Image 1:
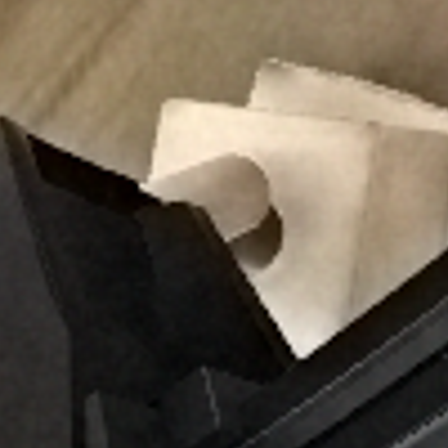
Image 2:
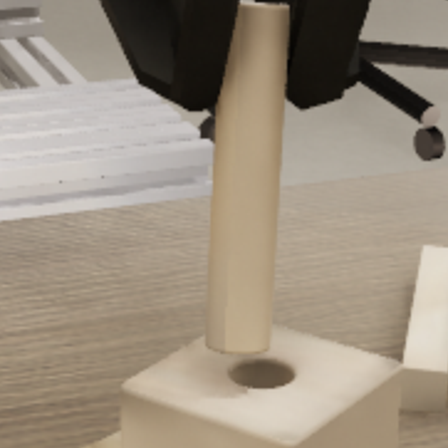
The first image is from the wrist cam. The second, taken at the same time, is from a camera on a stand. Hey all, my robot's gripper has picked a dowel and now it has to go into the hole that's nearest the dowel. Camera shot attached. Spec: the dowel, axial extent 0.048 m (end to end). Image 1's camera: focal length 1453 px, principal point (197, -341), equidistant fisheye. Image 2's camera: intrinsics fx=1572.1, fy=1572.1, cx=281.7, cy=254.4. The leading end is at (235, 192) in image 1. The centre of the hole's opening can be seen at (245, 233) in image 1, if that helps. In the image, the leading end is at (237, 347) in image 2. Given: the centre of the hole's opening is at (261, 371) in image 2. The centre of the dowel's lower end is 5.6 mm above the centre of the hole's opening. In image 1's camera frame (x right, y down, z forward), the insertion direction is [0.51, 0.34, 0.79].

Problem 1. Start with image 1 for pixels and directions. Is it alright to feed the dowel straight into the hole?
No. Tilt the dowel's back end 13 deg toward the top of the picture and 4 deg further from the camera, pivoting on its leading end. Shift the dowel 4.8 mm toward the bottom of the picture and 1.5 mm further from the camera. Then push it straight in.
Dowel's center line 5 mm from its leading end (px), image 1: (216, 200)
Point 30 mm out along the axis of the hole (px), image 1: (100, 230)
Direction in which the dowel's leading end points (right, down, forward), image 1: [0.45, 0.14, 0.88]
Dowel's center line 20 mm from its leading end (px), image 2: (245, 206)
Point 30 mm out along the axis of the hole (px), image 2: (265, 174)
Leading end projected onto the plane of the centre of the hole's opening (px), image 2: (236, 383)
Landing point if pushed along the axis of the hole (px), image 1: (258, 193)
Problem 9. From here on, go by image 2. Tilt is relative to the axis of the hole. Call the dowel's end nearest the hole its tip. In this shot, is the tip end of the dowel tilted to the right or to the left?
It's tilted to the left.
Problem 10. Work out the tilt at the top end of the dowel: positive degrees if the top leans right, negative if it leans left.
+2°
